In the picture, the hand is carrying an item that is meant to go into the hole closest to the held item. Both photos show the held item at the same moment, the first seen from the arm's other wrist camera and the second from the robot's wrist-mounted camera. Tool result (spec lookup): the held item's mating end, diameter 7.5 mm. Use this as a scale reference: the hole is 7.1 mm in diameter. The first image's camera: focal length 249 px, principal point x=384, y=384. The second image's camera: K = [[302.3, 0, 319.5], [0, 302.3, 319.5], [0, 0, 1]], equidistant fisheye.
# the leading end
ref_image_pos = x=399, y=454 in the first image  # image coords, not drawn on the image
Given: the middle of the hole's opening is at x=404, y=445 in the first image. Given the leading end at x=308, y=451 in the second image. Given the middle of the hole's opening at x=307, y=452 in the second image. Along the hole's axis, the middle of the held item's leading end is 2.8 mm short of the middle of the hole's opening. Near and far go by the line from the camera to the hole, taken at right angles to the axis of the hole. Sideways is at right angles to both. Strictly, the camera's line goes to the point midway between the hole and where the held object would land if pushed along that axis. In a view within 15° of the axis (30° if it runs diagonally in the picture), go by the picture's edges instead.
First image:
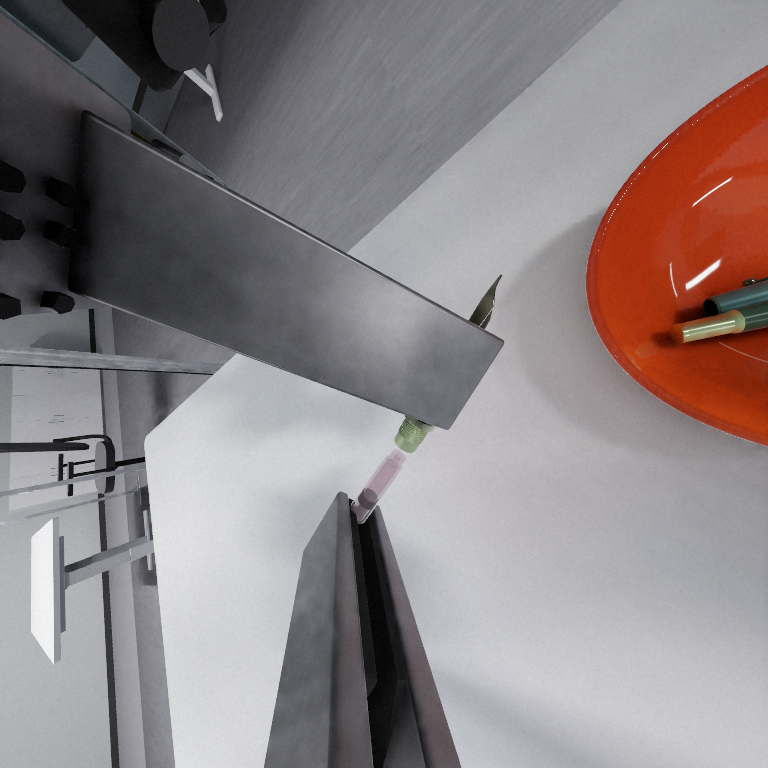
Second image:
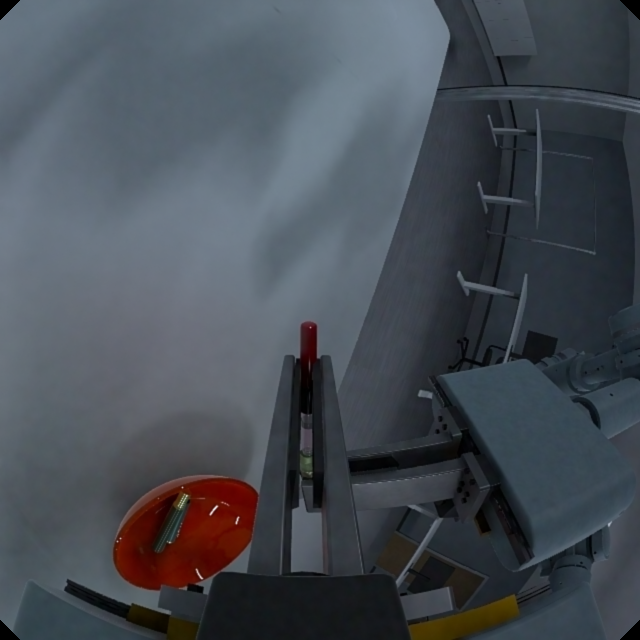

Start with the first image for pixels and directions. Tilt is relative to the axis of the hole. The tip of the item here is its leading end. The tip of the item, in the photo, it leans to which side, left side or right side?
right
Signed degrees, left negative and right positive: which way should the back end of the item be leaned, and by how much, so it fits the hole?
+3.9°
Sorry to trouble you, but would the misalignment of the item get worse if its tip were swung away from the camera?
Yes
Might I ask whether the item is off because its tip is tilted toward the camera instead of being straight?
No
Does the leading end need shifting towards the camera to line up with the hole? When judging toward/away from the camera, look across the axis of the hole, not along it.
No
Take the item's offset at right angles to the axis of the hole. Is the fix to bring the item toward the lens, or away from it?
Away from the lens, 2.3 mm.
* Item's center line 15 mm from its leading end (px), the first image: x=377, y=486
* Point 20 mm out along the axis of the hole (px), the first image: x=379, y=487
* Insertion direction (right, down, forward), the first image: [0.45, -0.85, -0.28]
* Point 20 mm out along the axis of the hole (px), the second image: x=303, y=424
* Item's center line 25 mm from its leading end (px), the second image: x=308, y=416
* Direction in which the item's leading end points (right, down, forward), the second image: [-0.02, 0.91, 0.41]
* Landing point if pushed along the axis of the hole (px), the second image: x=308, y=455
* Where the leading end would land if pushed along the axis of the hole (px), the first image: x=403, y=448
